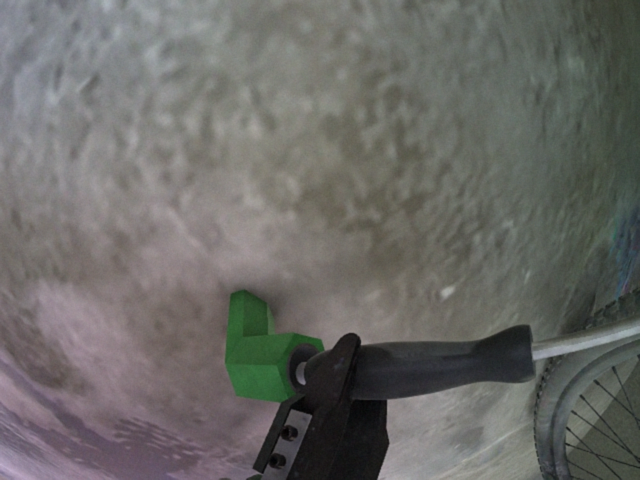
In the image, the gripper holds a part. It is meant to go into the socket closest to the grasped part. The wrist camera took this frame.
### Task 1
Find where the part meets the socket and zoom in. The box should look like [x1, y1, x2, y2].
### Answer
[230, 270, 440, 480]
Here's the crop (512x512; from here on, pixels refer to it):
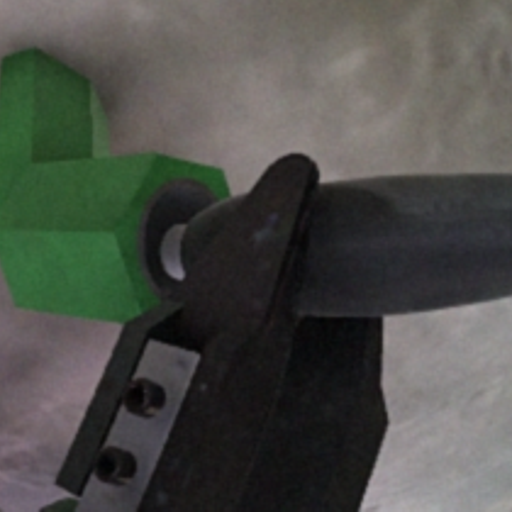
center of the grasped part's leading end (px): (178, 252)
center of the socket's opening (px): (186, 243)
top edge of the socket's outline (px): (186, 185)
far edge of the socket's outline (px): (225, 243)
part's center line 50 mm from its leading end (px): (424, 242)
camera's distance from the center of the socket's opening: 15.0 cm
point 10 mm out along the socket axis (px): (226, 243)
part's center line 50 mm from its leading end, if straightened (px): (424, 243)
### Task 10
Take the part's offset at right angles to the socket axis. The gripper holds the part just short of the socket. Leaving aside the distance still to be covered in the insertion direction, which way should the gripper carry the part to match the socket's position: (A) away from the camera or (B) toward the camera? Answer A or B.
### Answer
A
